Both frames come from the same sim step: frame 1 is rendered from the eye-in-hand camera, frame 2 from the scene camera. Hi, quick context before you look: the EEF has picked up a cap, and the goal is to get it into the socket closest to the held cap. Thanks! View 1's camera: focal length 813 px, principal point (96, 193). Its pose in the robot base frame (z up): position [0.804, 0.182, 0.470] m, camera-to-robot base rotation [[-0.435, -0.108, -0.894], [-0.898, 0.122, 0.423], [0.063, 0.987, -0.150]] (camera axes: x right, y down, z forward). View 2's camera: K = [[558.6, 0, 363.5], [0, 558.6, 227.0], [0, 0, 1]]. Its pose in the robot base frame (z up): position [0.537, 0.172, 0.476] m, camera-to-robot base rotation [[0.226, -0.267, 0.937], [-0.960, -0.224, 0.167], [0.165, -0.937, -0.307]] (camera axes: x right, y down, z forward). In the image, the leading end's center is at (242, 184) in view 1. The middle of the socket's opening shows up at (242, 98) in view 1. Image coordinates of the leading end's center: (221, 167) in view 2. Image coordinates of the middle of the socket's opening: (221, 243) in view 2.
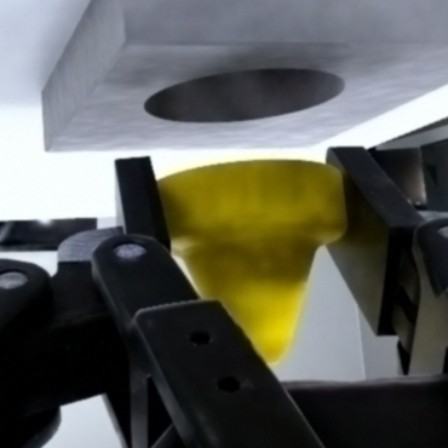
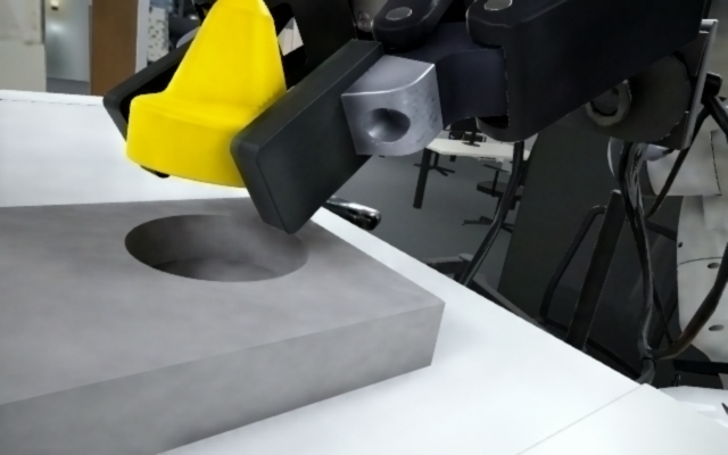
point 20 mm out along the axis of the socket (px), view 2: (229, 156)
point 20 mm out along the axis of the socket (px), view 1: (251, 196)
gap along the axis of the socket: 17 mm

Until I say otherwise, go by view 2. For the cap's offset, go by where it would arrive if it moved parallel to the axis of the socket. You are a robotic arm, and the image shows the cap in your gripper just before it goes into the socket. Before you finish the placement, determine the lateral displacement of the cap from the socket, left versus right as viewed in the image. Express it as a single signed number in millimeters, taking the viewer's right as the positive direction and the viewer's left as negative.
-1 mm

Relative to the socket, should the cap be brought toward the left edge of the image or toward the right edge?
It should be brought toward the right edge.
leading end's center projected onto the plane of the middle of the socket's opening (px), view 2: (214, 241)
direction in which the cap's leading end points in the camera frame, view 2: [-0.20, 0.95, 0.24]

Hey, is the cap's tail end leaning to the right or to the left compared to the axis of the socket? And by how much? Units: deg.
right, 3 degrees

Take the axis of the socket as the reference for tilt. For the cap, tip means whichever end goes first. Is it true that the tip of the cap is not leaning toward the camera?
No

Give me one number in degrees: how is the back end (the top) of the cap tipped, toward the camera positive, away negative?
-4°
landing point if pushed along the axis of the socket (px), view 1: (234, 100)
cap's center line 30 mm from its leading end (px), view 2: (241, 23)
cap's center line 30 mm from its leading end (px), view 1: (255, 337)
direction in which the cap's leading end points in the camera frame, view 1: [-0.05, -0.97, 0.23]
